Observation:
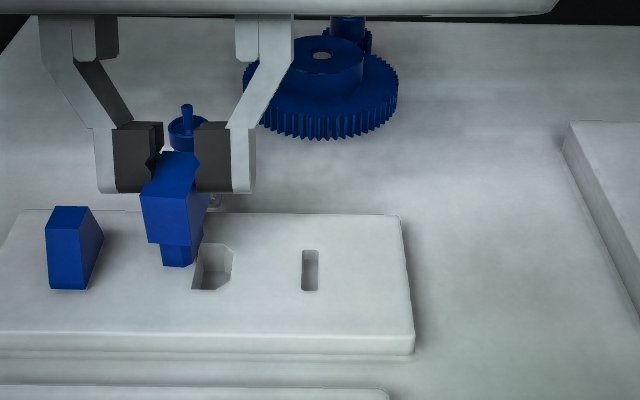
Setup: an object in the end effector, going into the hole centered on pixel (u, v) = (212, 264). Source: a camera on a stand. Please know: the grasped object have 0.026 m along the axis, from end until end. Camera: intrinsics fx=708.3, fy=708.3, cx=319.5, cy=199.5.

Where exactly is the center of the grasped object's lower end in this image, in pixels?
[184, 247]

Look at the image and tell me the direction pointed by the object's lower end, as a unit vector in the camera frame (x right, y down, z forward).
[0.00, 0.79, 0.61]

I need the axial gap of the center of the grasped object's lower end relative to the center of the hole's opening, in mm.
0.4

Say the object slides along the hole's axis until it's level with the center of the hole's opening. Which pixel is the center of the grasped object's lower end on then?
[185, 248]

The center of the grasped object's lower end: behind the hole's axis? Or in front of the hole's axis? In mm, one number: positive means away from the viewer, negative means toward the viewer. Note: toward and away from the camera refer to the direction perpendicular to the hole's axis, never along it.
8.3

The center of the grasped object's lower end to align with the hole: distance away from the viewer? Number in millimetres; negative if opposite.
-8.3

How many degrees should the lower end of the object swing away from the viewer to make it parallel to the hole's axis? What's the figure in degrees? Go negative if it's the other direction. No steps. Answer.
1

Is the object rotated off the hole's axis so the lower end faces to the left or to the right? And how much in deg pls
1 degree right

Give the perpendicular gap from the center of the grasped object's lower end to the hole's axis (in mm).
11.0
